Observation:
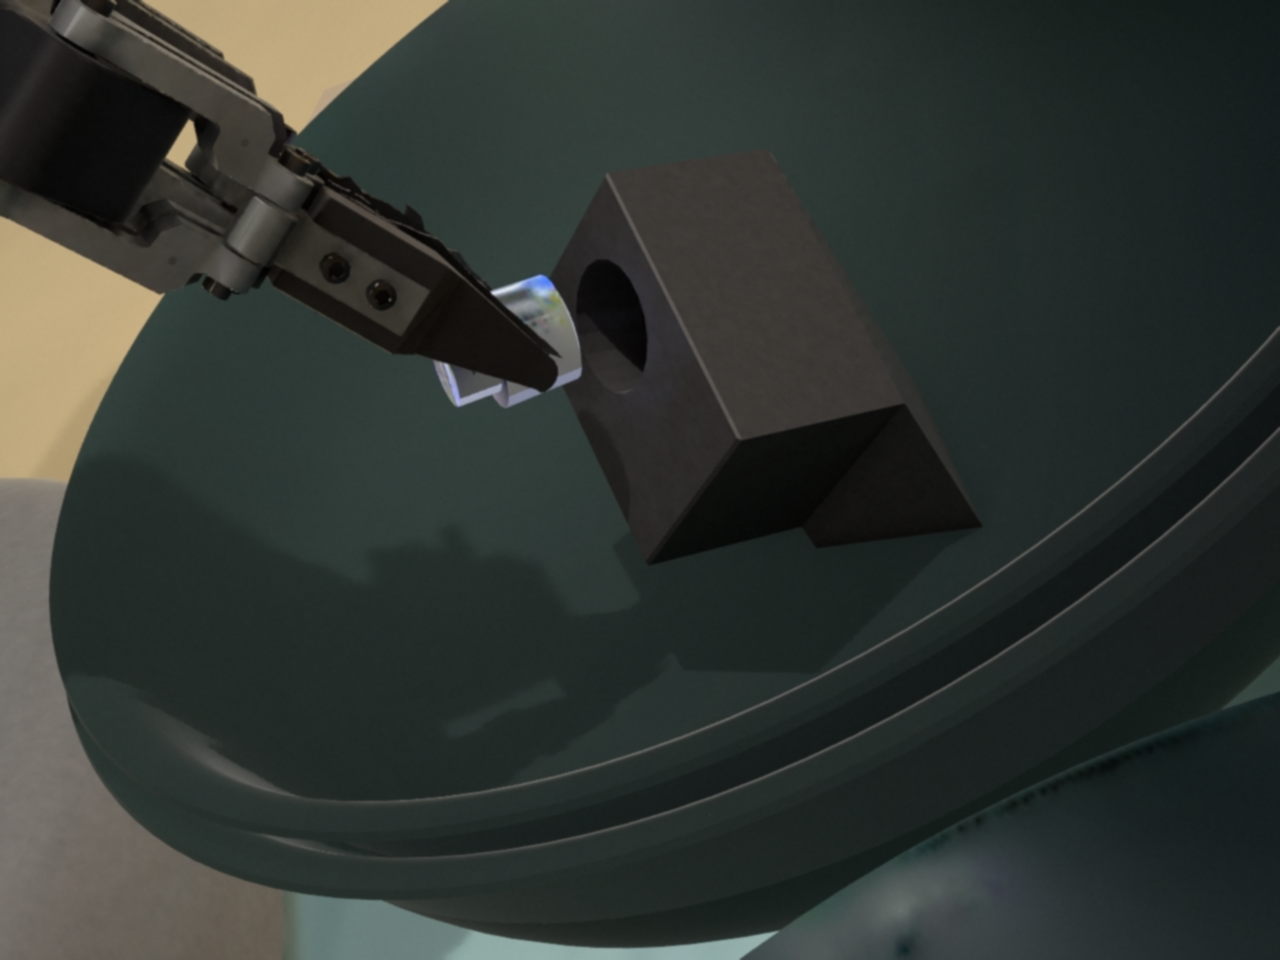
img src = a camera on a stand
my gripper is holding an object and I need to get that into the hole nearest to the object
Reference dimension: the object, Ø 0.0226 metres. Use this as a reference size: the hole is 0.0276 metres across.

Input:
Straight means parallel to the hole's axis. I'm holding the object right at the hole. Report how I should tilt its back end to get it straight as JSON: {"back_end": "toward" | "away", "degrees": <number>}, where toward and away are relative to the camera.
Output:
{"back_end": "toward", "degrees": 14}

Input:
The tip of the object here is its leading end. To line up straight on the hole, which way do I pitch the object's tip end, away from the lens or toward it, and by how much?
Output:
Away from the lens, 14°
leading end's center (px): (563, 325)
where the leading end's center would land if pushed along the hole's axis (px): (610, 316)

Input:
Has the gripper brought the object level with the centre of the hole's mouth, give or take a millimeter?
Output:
no
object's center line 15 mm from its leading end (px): (494, 350)
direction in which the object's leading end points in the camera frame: [0.90, -0.35, 0.25]
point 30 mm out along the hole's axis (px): (481, 351)

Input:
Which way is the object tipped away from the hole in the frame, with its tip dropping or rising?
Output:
rising
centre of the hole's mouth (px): (610, 326)
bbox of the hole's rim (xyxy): [576, 259, 647, 393]
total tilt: 17°
